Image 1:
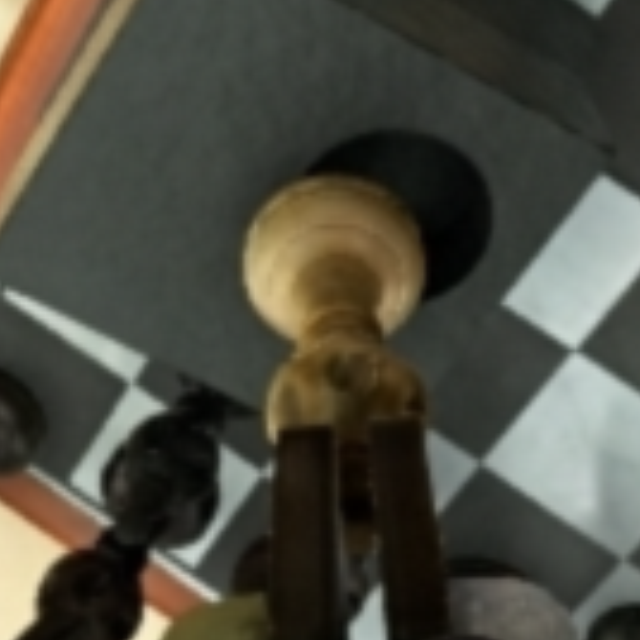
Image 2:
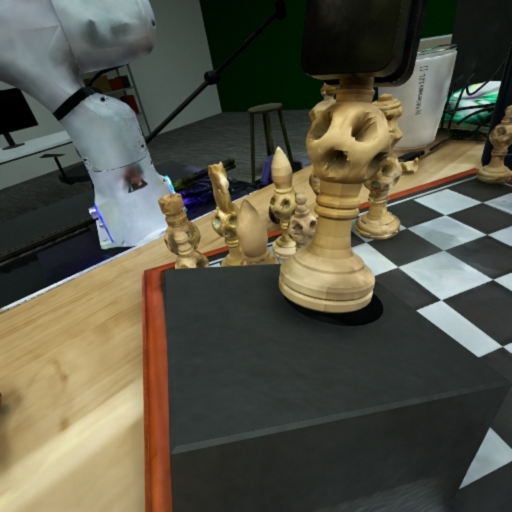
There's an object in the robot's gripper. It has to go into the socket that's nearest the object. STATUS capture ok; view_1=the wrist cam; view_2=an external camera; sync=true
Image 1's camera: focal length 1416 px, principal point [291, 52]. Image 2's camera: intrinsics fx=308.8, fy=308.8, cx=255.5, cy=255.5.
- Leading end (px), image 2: [323, 290]
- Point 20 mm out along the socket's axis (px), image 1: [400, 287]
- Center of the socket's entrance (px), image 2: [331, 296]
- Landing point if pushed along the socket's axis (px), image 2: [320, 308]
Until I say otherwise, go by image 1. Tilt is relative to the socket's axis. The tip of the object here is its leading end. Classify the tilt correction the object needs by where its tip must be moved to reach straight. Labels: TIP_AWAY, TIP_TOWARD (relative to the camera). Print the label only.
TIP_TOWARD
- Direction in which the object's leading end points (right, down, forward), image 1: [-0.01, -0.36, 0.93]
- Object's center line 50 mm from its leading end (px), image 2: [347, 115]
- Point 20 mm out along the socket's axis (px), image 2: [342, 242]
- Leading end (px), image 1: [333, 250]
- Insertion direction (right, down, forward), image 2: [-0.07, 0.92, 0.38]
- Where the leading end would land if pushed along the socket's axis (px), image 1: [331, 230]
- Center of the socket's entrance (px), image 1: [390, 221]
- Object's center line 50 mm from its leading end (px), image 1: [346, 441]
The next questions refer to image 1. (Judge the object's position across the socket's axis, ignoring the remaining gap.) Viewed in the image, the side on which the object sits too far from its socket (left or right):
Left
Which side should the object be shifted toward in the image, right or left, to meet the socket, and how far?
Right, 9.8 mm
